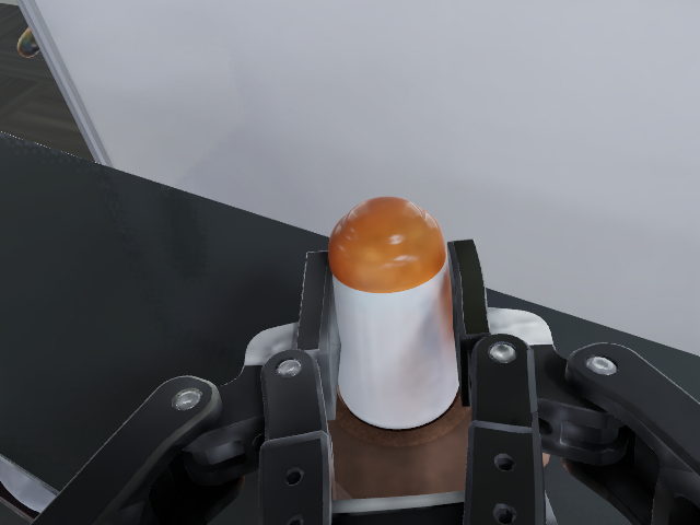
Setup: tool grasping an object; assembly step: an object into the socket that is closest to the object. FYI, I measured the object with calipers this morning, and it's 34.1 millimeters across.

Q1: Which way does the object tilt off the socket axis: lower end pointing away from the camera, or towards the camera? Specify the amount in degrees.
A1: Towards, 10 deg

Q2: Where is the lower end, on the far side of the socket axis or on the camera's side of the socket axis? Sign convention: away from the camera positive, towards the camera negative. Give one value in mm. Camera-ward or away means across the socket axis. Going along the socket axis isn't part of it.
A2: -7.4

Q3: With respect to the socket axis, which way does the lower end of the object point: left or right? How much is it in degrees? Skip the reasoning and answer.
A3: 0 deg

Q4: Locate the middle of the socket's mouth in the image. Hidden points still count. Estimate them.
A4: (398, 374)

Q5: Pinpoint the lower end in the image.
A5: (399, 387)

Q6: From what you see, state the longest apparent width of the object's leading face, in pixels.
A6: 111 px

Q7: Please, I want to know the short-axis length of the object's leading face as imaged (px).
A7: 83 px

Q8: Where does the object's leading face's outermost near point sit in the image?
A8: (403, 432)

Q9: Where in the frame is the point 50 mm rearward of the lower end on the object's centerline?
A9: (386, 245)

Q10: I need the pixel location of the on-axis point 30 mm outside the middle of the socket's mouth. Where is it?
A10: (393, 310)

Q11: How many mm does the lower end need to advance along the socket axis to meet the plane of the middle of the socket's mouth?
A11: 4.1 mm

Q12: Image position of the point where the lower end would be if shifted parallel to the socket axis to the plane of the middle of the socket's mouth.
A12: (400, 395)

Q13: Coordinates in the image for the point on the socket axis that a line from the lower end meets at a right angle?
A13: (397, 366)
